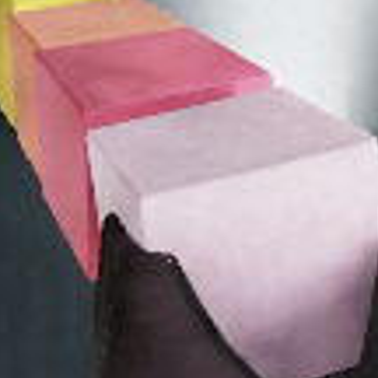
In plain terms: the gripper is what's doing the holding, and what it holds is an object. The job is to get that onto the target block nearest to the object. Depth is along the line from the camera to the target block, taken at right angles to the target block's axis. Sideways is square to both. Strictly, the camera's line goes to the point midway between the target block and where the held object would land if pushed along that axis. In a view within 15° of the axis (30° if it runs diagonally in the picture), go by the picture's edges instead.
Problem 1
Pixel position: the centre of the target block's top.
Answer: (183,181)
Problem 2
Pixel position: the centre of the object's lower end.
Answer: (197,203)
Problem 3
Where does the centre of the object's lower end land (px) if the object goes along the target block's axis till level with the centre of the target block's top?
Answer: (179,183)
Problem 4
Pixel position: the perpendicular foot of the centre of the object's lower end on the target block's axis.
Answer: (202,201)
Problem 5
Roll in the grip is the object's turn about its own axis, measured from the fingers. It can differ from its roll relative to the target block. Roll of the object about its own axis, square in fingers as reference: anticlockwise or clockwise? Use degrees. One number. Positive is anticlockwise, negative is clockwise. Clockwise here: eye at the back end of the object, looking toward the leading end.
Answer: 11
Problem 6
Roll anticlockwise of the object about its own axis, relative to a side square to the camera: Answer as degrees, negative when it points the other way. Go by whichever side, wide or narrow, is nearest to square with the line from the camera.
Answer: -33
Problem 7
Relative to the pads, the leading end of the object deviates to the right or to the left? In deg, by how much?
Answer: 0 deg
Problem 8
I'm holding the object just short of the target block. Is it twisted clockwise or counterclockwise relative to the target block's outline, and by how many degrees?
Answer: Counterclockwise, 5 degrees.
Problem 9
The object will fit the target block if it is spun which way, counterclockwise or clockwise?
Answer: clockwise
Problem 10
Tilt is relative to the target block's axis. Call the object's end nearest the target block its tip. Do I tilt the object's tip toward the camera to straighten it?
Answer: Yes.
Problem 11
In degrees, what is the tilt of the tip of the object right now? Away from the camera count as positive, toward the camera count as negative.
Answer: +11°
